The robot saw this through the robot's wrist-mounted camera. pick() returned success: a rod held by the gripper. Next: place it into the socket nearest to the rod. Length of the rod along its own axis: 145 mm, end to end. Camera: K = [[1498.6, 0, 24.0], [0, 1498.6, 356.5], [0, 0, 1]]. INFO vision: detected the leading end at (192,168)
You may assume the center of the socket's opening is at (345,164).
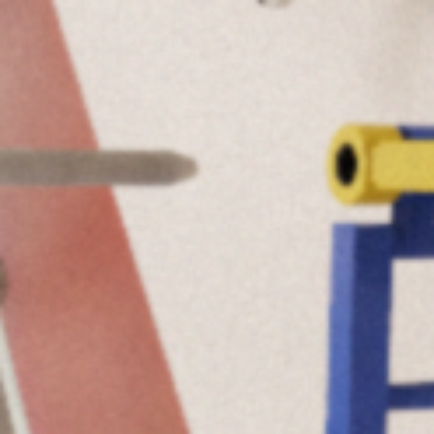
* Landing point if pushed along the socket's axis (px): (320,167)

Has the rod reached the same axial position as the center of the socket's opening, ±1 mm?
No
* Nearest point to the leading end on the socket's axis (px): (214,165)
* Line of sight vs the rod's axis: 52.8 degrees

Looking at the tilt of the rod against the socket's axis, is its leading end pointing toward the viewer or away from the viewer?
Away

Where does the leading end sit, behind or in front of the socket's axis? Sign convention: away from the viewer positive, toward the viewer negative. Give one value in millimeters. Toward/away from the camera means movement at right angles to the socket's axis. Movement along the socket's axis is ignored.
+8.9

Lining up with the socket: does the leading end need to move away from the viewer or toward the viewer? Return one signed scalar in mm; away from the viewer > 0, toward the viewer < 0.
-8.9
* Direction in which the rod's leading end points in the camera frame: [0.86, -0.06, 0.51]
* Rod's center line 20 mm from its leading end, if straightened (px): (82,169)
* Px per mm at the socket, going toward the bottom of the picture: 5.9
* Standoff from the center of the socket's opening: 24.7 mm
